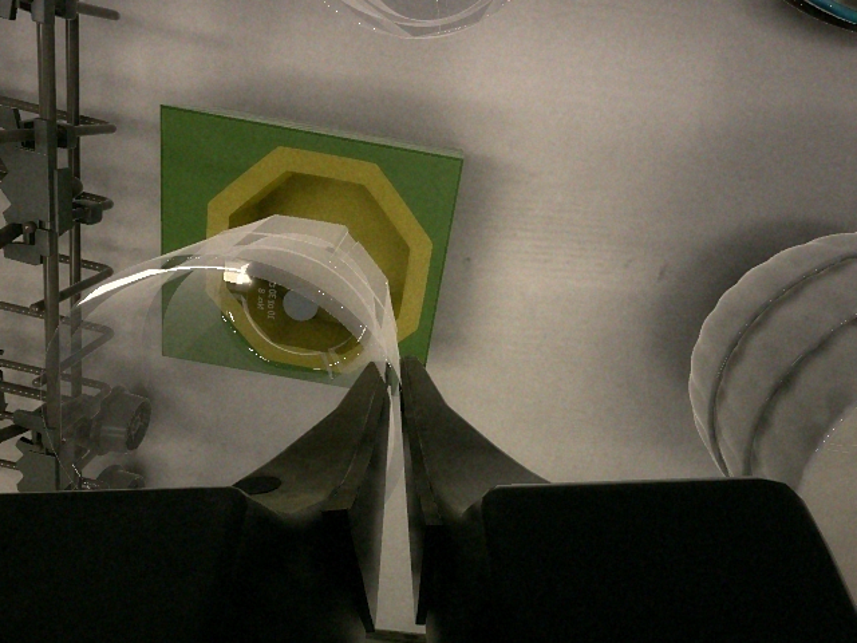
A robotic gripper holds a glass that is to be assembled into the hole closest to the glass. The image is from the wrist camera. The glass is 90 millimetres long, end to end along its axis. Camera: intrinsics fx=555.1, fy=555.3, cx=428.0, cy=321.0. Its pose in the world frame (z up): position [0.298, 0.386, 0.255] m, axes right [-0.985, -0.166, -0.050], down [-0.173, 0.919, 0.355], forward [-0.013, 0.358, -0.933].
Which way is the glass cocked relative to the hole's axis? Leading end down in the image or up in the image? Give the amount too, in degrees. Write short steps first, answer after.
Leading end at (303, 298)
50 mm back along its center line: (270, 355)
If it were straight, that would be at (260, 352)
The difference has a component of 3.5 px down in the image
At about 3.1 px/mm, that's 3.5 / 3.1 = 1.1 mm
Its tail end leans asin(1.1 / 50) = 1° that way, so its leading end points up in the image
Answer: up, 1 degree
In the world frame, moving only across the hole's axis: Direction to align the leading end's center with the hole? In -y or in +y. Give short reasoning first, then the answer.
Move right ≈ 4.1 mm, along [-0.99, -0.17, 0.00]
Move down in the image ≈ -10.5 mm, along [-0.17, 0.99, 0.00]
y: 4.1 × -0.17 + -10.5 × 0.99 = -11.1 mm
Answer: -y
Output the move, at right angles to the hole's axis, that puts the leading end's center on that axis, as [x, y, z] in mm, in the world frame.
[-2.3, -11.1, 0.0]
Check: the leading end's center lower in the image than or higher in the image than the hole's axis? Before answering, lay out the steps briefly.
Leading end at (303, 298), hole at (316, 268)
Gap along the axis ≈ 5.8 mm
Pushed straight in, it lands at (307, 294)
Its miss has a component of 26.2 px down in the image
Scale that way ≈ 2.49 px/mm
Offset = 26.2 / 2.49 = 10.5 mm
Answer: lower
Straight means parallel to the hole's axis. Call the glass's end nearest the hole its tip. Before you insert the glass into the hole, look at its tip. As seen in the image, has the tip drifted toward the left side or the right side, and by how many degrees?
The left side, 4 degrees
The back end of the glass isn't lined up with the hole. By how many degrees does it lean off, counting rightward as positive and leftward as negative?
+4°
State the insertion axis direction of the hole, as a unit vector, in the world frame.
[0.00, 0.00, -1.00]
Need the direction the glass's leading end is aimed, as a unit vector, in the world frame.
[0.06, -0.01, -1.00]
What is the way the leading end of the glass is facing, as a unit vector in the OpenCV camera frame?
[-0.01, -0.38, 0.93]
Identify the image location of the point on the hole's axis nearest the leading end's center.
(312, 272)
